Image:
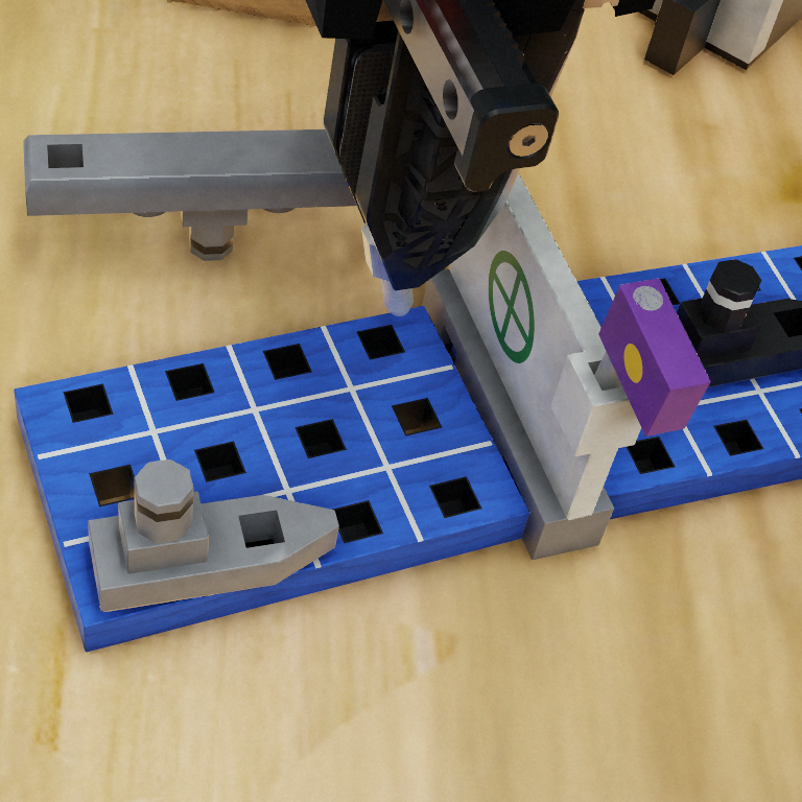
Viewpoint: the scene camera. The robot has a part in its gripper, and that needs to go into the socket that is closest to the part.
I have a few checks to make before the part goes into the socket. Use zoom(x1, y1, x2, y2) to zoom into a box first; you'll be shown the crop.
zoom(340, 270, 450, 380)
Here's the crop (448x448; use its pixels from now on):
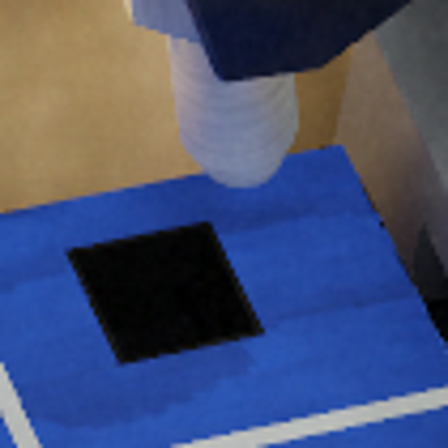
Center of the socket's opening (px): (164, 292)
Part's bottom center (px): (242, 160)
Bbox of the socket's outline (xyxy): [72, 226, 257, 359]
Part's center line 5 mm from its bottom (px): (235, 100)
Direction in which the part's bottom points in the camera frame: [0.07, 0.59, 0.80]
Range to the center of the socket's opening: 34.1 cm
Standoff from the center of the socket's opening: 10.8 mm
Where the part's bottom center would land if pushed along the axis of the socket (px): (216, 294)
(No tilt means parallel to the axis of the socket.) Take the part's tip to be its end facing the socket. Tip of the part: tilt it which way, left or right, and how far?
11° to the left
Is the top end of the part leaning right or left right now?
Left
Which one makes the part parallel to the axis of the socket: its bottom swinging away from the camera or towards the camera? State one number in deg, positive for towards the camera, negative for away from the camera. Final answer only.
4
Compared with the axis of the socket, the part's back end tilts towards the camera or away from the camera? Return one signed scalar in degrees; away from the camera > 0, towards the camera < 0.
-4
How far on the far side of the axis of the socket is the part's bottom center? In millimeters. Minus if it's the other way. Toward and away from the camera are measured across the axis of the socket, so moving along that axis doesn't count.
0.6
